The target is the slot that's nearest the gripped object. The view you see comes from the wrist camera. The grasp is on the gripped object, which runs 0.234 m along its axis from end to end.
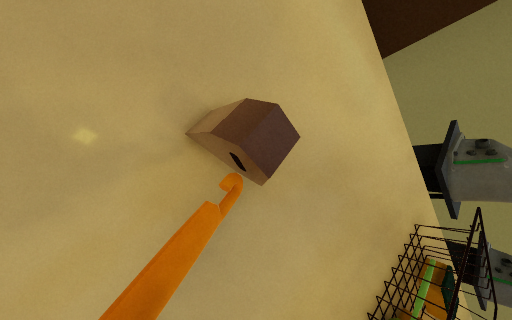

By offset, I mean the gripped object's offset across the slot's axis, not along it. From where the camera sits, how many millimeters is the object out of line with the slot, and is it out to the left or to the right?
7 mm, to the right
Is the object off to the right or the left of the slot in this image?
The right
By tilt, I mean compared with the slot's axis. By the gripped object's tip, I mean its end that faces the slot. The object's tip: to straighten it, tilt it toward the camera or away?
Toward, by 23°.
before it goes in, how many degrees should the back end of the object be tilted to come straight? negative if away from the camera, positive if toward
-23°
